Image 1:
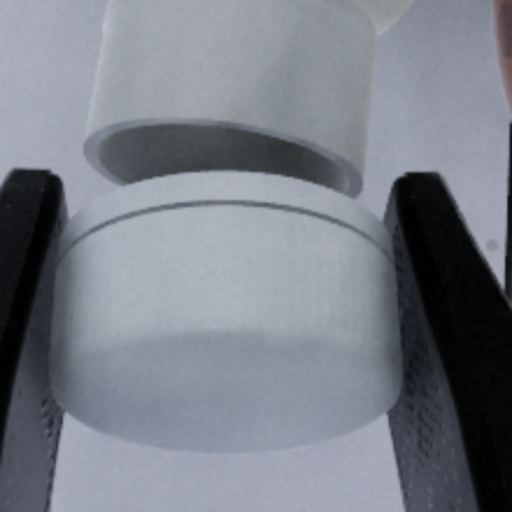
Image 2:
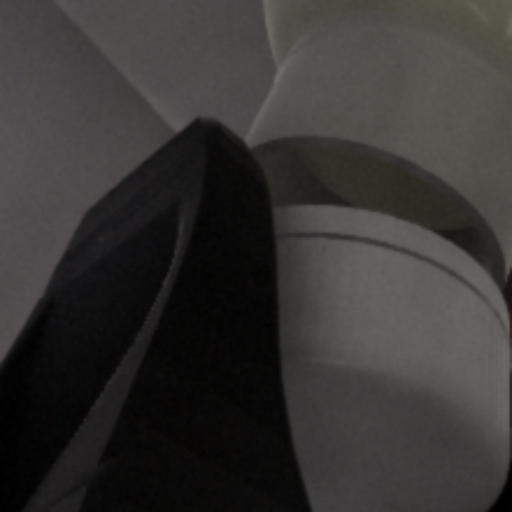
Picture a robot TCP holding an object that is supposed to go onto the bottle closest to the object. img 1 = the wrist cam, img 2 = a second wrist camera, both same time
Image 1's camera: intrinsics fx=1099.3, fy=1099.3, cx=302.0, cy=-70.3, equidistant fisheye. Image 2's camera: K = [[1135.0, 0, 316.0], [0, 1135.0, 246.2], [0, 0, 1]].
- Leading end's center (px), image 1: (225,264)
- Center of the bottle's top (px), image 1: (222,173)
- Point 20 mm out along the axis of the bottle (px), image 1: (200,338)
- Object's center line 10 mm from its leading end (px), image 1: (225,341)
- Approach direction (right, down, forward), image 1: [0.10, -0.84, 0.53]
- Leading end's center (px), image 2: (327,328)
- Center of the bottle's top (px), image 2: (360,242)
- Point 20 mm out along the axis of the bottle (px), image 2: (296,390)
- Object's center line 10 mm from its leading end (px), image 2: (320,406)
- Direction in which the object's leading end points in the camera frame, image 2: [0.08, -0.75, 0.66]
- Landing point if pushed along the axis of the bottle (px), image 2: (359,254)
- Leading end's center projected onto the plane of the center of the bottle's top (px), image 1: (236,179)
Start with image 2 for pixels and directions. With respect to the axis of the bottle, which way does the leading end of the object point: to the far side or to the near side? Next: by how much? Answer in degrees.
Far side, 8.6 deg
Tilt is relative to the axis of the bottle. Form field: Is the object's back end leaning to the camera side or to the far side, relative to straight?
The back end leans 8.6° to the camera side.
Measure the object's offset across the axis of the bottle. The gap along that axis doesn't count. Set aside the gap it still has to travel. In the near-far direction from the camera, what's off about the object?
It's too far from the camera.
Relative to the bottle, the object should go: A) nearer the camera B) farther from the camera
A
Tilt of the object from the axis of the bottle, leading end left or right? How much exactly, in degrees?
Left, 14.0 deg
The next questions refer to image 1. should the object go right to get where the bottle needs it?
no
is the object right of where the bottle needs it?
yes
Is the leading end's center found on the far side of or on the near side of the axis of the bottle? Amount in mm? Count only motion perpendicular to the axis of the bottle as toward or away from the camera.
Far side, 1.6 mm
